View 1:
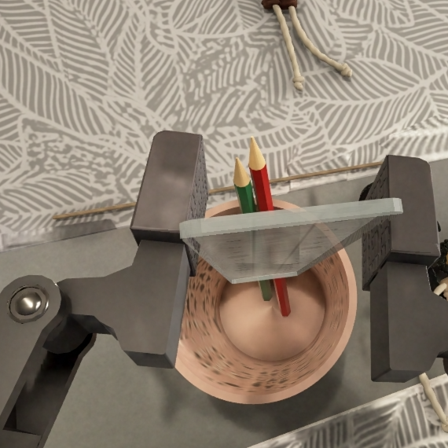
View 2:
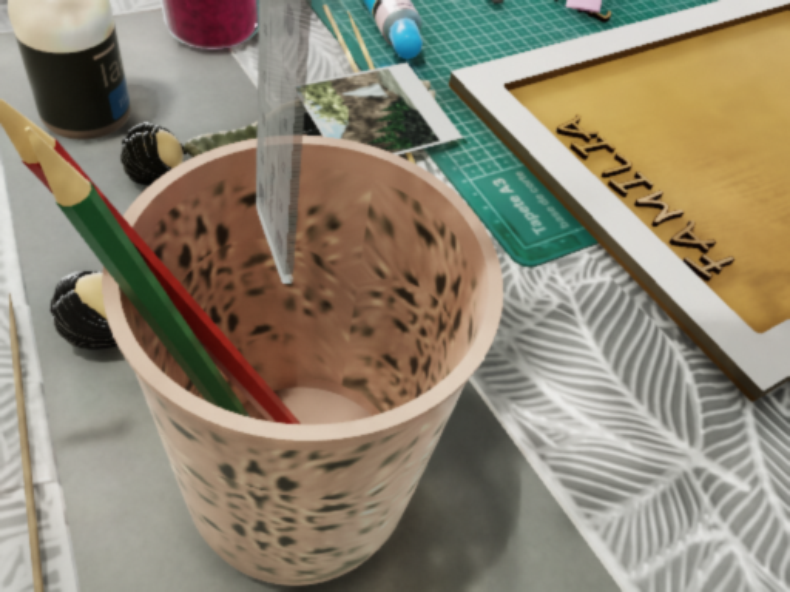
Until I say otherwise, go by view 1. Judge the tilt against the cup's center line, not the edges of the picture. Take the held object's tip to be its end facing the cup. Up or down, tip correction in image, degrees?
Down 3°

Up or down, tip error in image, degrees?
Up 3°

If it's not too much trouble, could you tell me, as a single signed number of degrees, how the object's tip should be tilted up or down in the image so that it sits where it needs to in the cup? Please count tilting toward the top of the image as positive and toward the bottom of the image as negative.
-3°

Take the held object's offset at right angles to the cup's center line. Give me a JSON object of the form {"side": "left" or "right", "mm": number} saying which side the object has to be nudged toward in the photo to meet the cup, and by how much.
{"side": "left", "mm": 4.5}

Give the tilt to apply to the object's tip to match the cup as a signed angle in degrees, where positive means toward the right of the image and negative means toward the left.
+6°

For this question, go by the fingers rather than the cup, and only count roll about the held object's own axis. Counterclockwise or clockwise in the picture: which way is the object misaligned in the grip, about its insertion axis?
counterclockwise

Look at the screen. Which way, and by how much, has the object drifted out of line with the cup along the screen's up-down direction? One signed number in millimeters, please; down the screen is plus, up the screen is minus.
-8.2 mm

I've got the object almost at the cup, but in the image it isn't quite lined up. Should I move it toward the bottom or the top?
bottom

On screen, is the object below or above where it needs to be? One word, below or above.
above
